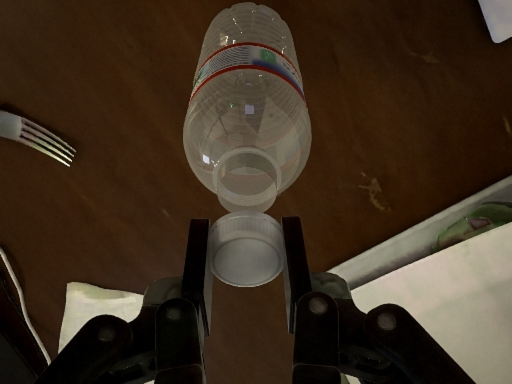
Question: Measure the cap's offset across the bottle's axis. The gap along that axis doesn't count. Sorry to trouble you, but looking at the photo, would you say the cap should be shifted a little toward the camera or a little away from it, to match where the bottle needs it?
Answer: toward

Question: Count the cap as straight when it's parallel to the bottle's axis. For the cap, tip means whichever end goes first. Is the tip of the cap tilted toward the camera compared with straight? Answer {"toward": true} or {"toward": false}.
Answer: {"toward": true}

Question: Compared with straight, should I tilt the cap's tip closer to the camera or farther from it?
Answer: Farther from the camera.

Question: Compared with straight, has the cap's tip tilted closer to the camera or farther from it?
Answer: Closer to the camera.
